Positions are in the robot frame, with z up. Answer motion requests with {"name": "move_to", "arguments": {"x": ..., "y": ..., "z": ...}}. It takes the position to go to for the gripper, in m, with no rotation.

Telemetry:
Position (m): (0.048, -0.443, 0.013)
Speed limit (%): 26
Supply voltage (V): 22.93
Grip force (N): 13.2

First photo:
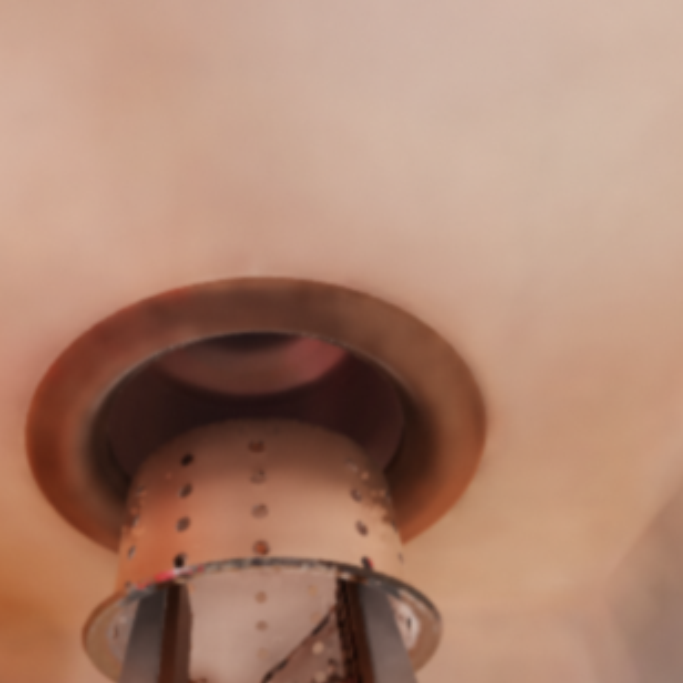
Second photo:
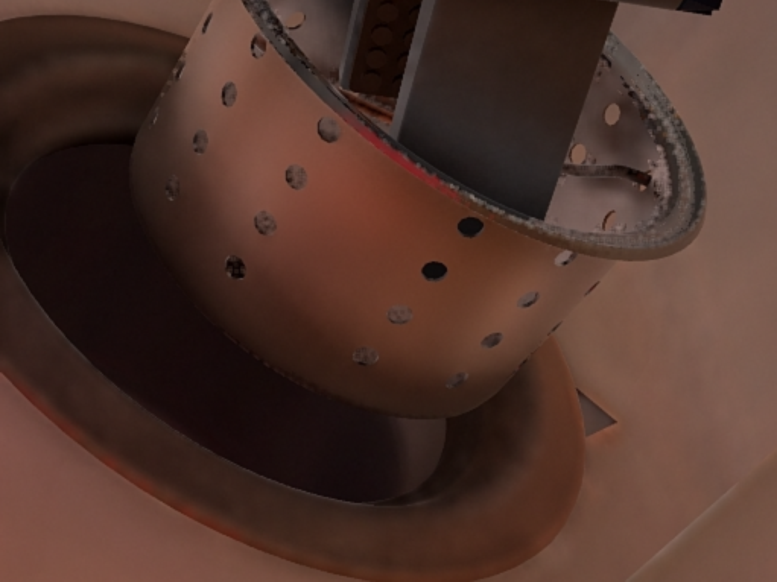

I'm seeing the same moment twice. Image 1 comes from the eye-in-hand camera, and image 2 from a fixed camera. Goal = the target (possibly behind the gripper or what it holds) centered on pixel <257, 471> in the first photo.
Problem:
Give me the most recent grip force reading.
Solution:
13.2 N
